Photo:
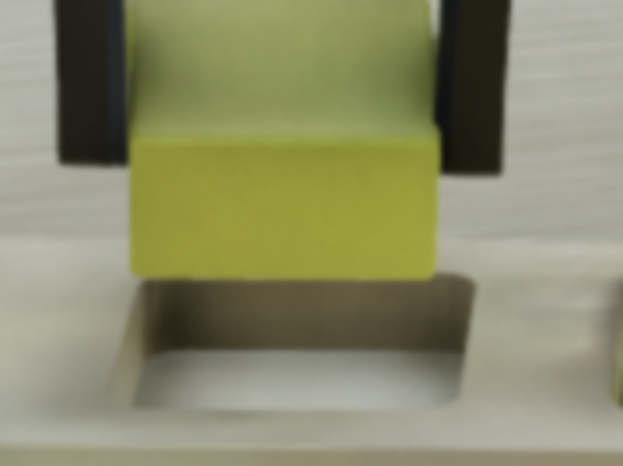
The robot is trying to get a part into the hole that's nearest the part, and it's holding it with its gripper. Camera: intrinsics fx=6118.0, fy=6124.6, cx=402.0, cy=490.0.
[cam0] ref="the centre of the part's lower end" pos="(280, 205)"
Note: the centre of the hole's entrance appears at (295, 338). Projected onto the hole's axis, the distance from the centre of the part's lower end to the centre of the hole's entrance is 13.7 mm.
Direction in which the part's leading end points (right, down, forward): [-0.03, 0.83, 0.55]
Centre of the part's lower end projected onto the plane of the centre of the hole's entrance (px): (284, 328)
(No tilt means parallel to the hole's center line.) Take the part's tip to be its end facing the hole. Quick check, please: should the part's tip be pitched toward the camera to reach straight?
Yes
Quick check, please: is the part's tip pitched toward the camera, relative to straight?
No
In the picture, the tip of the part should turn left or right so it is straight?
right
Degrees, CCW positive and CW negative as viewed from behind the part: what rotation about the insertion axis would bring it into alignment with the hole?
-6°
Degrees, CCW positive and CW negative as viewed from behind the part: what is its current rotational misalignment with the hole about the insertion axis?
6°
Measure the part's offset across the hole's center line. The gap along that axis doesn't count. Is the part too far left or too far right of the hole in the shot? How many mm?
Left, 1 mm
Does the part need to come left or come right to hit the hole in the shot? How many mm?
Right, 1 mm
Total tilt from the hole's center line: 9°
